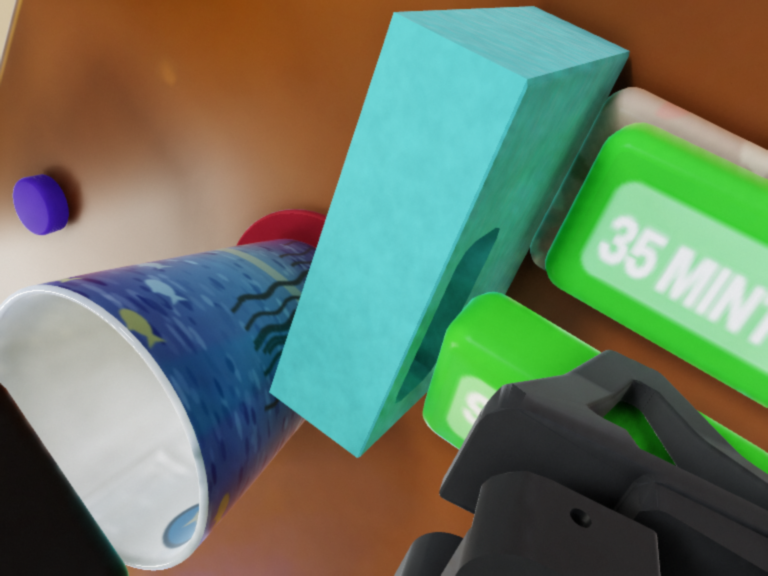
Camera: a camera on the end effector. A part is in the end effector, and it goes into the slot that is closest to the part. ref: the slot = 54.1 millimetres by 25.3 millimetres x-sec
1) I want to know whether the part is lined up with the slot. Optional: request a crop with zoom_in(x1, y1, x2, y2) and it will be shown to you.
zoom_in(260, 186, 650, 576)
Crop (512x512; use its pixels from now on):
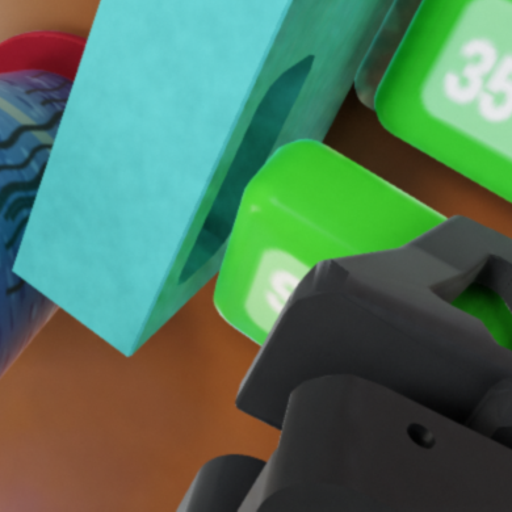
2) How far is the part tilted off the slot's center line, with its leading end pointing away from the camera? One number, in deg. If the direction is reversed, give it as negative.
0
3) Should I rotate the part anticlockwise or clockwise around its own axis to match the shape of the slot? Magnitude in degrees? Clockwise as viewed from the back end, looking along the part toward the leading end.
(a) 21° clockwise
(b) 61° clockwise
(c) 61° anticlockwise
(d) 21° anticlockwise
a
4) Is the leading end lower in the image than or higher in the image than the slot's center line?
lower
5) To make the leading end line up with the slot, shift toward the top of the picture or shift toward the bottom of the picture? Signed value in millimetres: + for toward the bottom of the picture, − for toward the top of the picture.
-8
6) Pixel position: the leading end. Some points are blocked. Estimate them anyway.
[243, 221]
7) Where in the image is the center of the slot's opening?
[244, 173]
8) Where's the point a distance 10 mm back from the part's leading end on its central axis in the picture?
[285, 248]
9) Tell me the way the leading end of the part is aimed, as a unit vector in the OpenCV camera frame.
[-0.80, -0.51, 0.30]
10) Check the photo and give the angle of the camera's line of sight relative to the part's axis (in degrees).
80°
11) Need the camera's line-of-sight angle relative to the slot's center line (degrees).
78°
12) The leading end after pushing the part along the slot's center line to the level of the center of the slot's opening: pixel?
[222, 207]
